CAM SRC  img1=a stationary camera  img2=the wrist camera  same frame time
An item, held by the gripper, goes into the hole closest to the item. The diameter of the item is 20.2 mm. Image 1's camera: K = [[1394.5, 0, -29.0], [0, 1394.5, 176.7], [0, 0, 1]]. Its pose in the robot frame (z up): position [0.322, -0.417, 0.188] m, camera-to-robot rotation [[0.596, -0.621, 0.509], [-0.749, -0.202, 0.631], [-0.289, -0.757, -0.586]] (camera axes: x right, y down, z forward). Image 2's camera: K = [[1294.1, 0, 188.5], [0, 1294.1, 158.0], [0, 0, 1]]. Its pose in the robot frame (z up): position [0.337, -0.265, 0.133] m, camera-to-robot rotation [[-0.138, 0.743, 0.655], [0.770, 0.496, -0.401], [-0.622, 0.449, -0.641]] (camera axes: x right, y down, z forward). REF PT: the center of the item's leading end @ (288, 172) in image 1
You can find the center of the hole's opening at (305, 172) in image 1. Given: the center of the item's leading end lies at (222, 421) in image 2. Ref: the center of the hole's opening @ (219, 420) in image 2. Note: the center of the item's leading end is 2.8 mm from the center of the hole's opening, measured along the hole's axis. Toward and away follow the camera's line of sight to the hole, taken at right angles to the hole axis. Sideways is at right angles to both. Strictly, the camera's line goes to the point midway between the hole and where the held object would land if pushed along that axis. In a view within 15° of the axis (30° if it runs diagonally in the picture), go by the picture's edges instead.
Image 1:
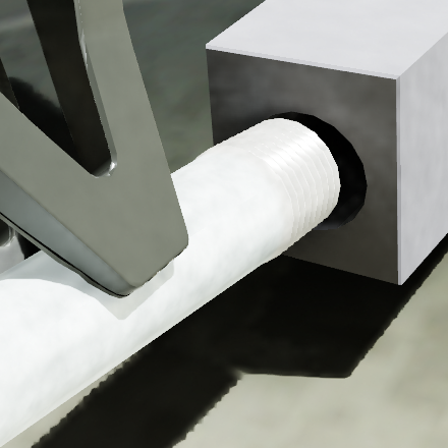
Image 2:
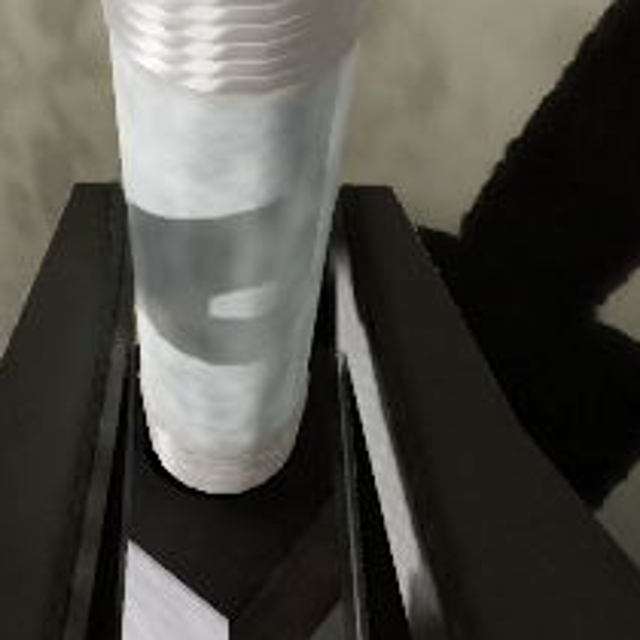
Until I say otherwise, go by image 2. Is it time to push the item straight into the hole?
Not yet. Swing the item's tail end 6° farther from the camera, pivoting on its leading end. Shift the item 1.6 mm farther from the camera. Then guide it straight in.

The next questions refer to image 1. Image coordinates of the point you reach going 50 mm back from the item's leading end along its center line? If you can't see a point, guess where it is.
(93, 297)

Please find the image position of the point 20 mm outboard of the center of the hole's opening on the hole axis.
(243, 228)

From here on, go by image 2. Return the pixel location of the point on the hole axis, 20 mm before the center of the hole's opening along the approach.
(219, 339)

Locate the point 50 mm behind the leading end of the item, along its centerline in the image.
(228, 223)

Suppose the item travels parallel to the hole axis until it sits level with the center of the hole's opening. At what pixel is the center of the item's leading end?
(222, 432)

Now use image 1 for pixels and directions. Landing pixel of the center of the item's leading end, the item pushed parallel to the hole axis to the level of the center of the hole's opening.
(297, 165)

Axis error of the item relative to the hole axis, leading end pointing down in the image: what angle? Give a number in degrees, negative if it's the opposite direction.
6
